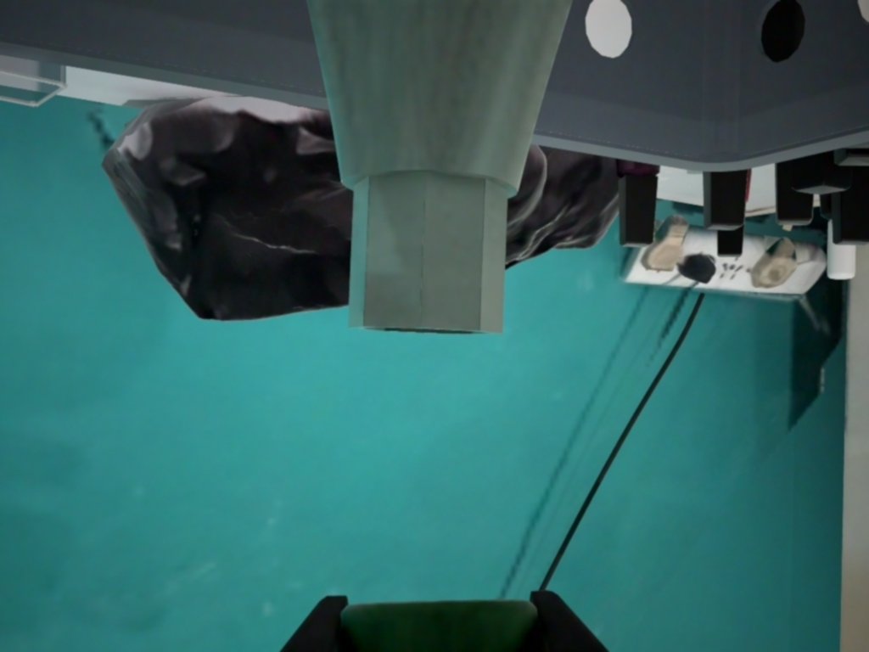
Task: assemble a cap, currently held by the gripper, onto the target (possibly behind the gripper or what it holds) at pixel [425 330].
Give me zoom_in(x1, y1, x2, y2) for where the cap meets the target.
zoom_in(200, 142, 710, 652)
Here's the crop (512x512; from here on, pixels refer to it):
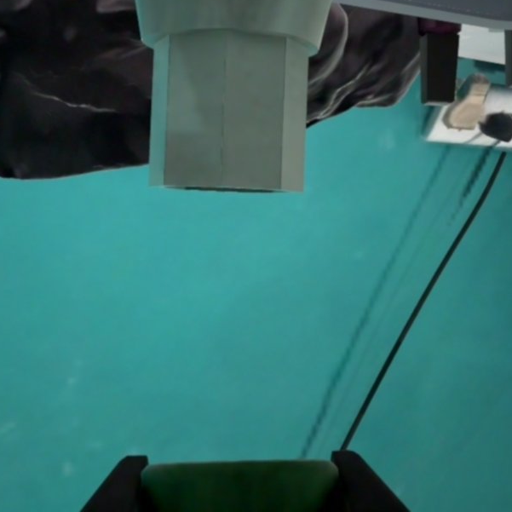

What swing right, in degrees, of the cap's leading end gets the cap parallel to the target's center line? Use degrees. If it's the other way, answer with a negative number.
3

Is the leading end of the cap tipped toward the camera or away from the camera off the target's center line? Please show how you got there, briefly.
If it were straight, the cap would be seen about 104° from end-on
It's seen about 89° from end-on
Its tail end leans 104 - 89 = 15° toward the camera, so its leading end points away from the camera
Final answer: away

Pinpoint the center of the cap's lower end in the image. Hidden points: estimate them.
(239, 461)

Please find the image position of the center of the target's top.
(225, 189)

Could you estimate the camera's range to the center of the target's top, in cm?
10.7 cm

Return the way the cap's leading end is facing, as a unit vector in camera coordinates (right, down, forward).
[-0.02, -0.95, 0.30]

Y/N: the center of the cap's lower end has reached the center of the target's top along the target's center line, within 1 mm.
no

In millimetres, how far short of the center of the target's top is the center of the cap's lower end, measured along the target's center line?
31.2 mm

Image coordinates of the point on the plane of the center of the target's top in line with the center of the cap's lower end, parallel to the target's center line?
(249, 190)
